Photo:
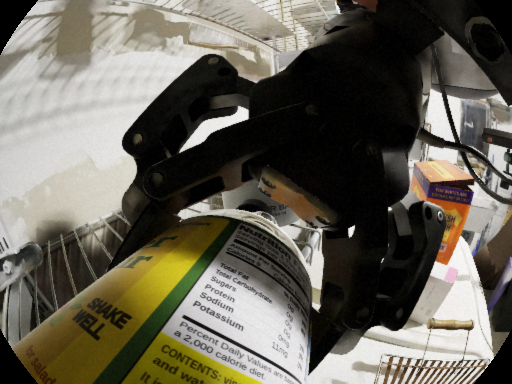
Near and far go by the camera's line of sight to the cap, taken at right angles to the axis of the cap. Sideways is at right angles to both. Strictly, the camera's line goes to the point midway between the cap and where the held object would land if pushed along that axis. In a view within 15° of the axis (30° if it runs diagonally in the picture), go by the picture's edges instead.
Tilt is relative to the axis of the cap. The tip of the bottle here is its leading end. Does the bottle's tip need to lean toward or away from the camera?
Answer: It needs to lean toward the camera.

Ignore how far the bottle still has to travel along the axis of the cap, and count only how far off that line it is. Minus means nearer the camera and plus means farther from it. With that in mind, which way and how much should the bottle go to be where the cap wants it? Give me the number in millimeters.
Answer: +4.1 mm

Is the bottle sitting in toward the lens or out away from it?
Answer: in

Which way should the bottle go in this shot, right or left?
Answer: It should go left.
